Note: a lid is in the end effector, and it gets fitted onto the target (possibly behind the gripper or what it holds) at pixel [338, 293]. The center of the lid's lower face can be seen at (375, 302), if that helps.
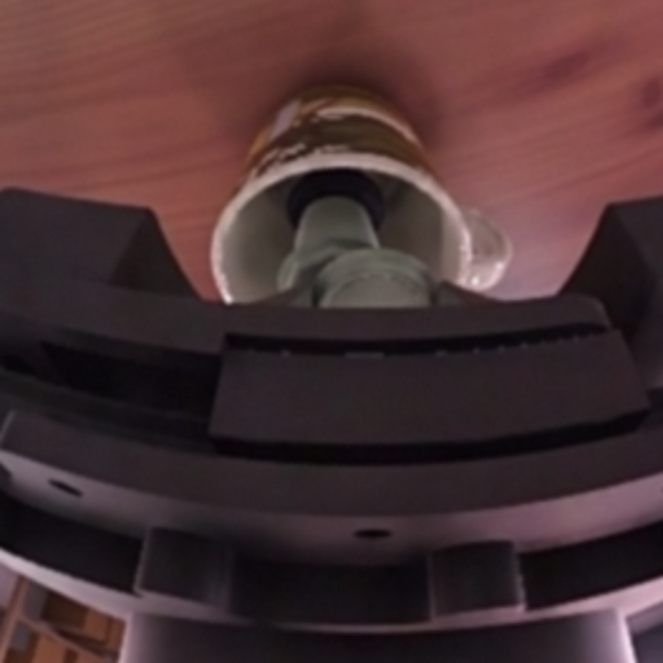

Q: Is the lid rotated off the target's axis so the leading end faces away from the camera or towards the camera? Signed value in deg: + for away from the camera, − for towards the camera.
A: 9
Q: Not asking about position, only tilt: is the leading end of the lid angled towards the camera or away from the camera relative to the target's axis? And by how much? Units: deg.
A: Away, 9 degrees
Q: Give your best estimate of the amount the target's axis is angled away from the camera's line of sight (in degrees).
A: 41 degrees
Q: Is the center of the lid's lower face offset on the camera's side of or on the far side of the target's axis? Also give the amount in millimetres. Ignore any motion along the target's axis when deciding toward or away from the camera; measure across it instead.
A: Camera's side, 2.1 mm
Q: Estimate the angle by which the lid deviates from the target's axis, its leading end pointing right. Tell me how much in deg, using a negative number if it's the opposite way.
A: 4
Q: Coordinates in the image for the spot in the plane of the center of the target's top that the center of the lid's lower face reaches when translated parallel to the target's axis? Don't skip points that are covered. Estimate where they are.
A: (373, 285)
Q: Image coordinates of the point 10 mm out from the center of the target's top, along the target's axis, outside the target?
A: (339, 315)
